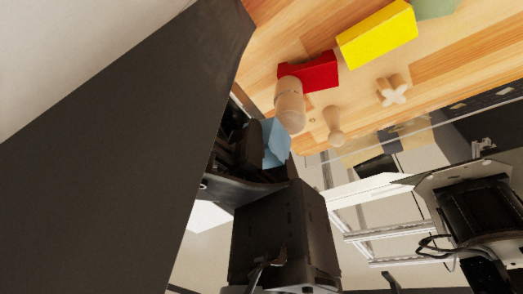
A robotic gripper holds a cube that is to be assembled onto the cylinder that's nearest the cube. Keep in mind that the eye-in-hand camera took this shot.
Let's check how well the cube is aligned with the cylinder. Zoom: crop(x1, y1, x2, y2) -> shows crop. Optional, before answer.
crop(210, 50, 330, 170)
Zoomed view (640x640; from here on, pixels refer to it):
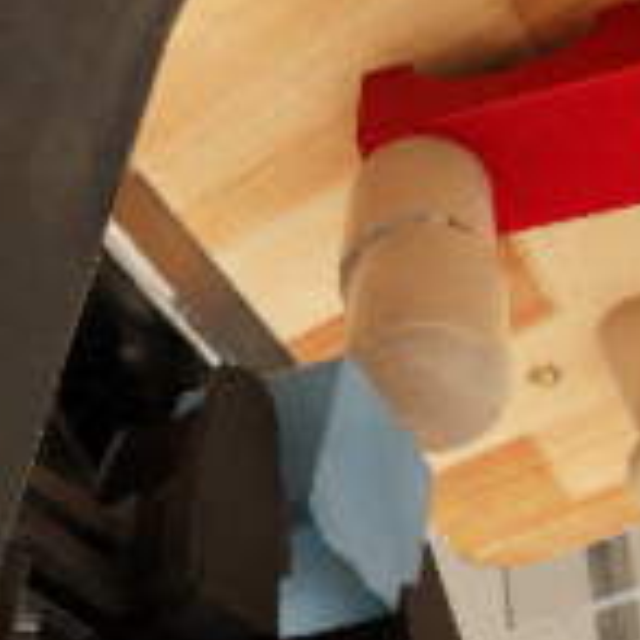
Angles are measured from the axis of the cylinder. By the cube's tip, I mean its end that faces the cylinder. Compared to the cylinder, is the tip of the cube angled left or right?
Right.
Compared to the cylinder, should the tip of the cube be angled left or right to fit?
Left.
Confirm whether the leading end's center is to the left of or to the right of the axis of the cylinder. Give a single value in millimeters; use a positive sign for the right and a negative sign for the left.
-17.9
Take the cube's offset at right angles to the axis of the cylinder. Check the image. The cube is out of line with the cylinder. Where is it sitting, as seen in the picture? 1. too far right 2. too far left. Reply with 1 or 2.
2
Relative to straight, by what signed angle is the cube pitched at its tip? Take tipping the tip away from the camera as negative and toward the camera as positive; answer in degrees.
+11°
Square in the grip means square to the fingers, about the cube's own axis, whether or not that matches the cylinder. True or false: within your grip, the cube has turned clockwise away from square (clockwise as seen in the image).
True
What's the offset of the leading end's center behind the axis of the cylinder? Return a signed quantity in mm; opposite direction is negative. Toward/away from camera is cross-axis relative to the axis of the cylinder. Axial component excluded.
-4.2
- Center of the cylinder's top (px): (424, 394)
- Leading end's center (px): (310, 431)
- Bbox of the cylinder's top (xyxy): [339, 324, 510, 457]
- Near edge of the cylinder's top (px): (431, 323)
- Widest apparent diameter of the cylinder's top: 171 px
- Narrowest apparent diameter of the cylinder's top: 132 px
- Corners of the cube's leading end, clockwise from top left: (182, 389), (346, 347), (435, 472), (281, 500)
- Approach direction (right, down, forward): [0.10, -0.71, 0.70]
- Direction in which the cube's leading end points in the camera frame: [0.21, -0.81, 0.54]
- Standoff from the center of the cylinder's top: 15.6 mm
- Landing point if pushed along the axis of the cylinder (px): (317, 369)
